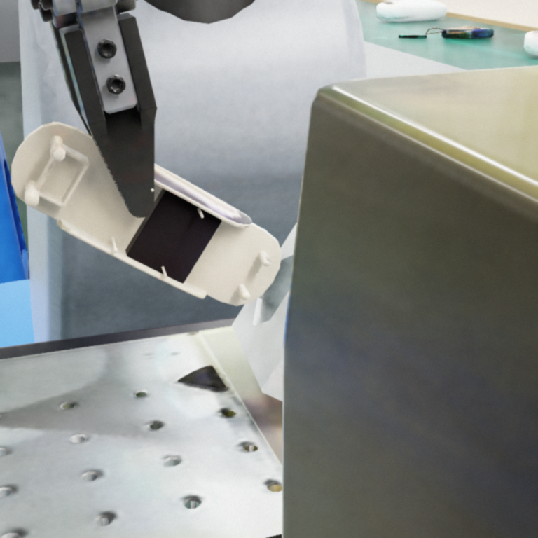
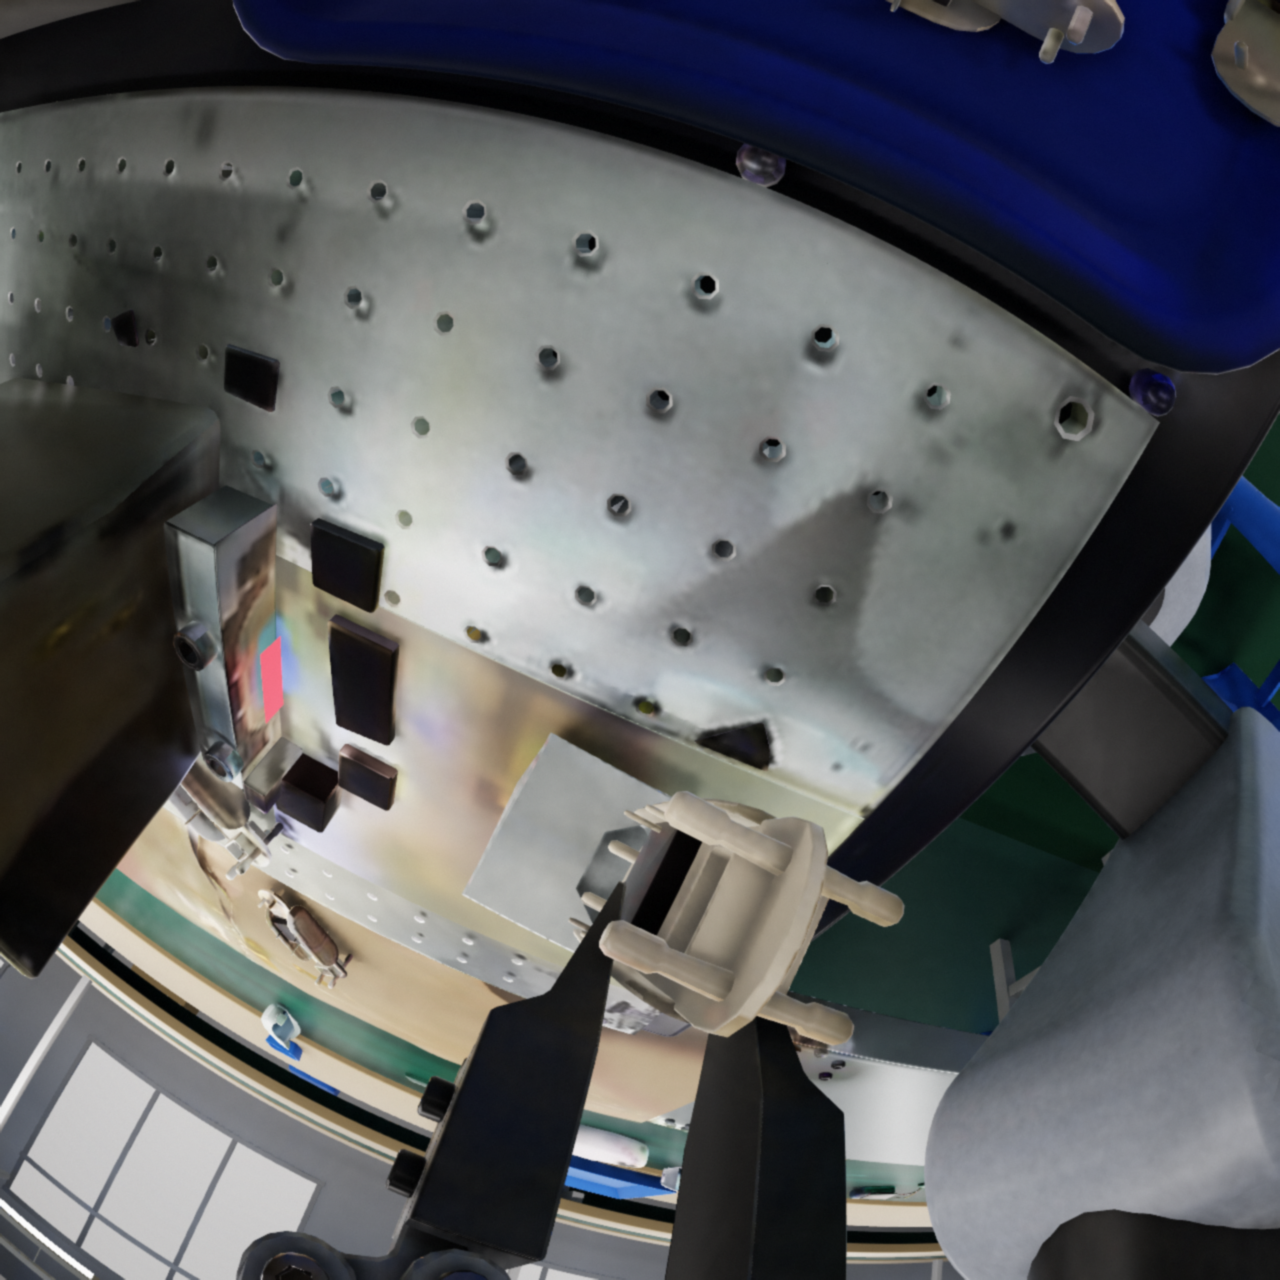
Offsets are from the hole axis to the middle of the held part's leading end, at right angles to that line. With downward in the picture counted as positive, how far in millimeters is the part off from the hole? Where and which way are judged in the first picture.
-2 mm

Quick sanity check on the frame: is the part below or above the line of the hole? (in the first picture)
Above

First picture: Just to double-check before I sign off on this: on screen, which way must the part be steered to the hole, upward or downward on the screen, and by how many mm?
Downward, 2 mm
